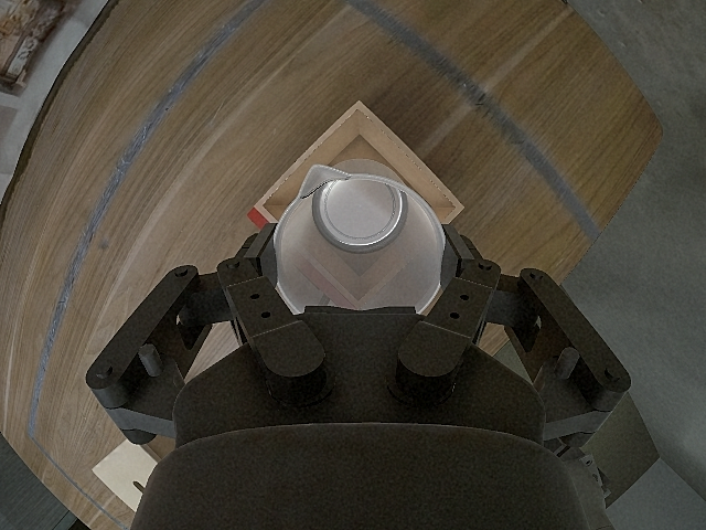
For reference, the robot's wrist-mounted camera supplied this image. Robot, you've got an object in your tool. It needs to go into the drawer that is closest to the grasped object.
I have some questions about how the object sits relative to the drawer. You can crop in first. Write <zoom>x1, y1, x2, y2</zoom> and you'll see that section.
<zoom>240, 20, 620, 400</zoom>
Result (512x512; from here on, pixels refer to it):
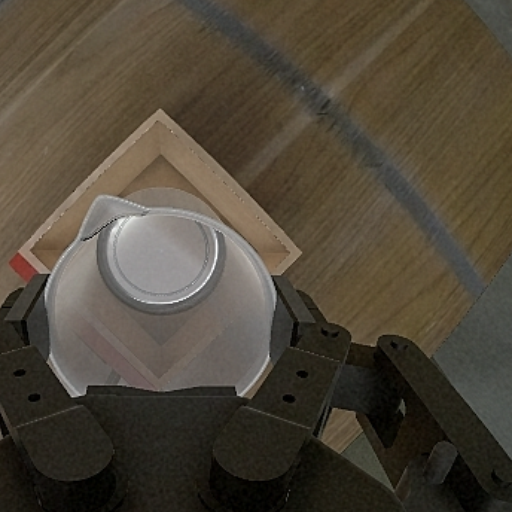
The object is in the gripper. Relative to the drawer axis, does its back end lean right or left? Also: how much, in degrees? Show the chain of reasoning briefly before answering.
Leading end at [161, 250]
50 mm back along its center line: [160, 281]
If it were straight, that would be at [159, 250]
The difference has a component of 0.9 px right
At about 2.48 px/mm, that's 0.9 / 2.48 = 0.4 mm
Its back end leans asin(0.4 / 50) = 0° that way
So: 0°
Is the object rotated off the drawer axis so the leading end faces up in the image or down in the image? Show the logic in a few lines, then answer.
Leading end at [161, 250]
50 mm back along its center line: [160, 281]
If it were straight, that would be at [159, 250]
The difference has a component of 31.6 px down in the image
At about 2.47 px/mm, that's 31.6 / 2.47 = 12.8 mm
Its back end leans asin(12.8 / 50) = 15° that way, so its leading end points up in the image
So: Up
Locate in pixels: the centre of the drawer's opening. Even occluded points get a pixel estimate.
[159, 248]
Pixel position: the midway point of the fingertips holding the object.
[159, 297]
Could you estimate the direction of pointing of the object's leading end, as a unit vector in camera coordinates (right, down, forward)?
[0.02, -0.42, 0.91]
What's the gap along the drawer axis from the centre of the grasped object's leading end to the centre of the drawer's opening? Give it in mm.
Unclear from nearly end-on: probably 0 to 18 mm. A side view would help.
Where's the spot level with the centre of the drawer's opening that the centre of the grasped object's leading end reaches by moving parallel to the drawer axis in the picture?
[161, 251]
